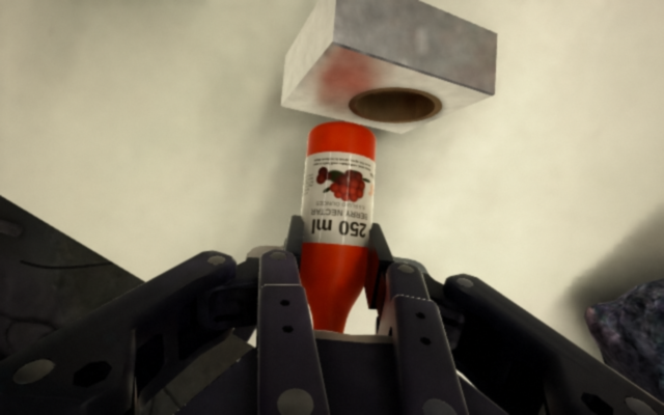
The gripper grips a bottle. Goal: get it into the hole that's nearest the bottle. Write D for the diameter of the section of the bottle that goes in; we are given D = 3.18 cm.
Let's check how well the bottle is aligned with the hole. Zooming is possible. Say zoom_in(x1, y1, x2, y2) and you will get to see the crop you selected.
zoom_in(150, 20, 490, 360)
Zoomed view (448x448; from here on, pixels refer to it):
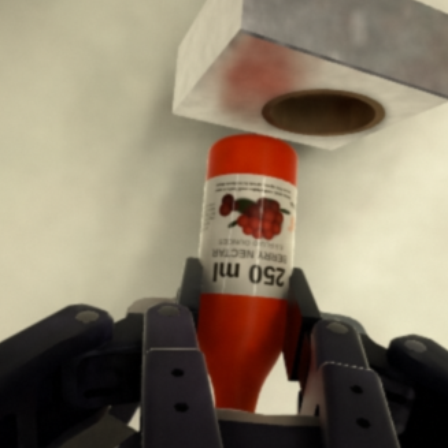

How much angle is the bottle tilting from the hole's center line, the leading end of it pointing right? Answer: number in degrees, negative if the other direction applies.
-1

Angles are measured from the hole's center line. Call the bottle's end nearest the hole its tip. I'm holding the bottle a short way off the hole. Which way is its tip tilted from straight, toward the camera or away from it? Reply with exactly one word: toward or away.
away

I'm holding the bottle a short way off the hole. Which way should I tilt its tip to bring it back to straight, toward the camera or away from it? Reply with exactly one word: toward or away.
toward

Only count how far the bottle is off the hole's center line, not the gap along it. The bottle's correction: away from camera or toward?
Toward the camera.

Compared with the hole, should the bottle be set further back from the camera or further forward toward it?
Further forward
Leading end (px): (253, 149)
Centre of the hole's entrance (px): (321, 115)
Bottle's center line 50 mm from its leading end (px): (243, 289)
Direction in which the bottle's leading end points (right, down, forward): [0.07, -0.98, 0.17]
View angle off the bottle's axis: 68°

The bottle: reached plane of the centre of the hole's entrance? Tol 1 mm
No
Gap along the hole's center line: 8.3 mm
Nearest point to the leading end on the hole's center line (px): (320, 140)
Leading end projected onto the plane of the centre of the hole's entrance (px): (255, 126)
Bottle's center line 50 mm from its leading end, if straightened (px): (242, 289)
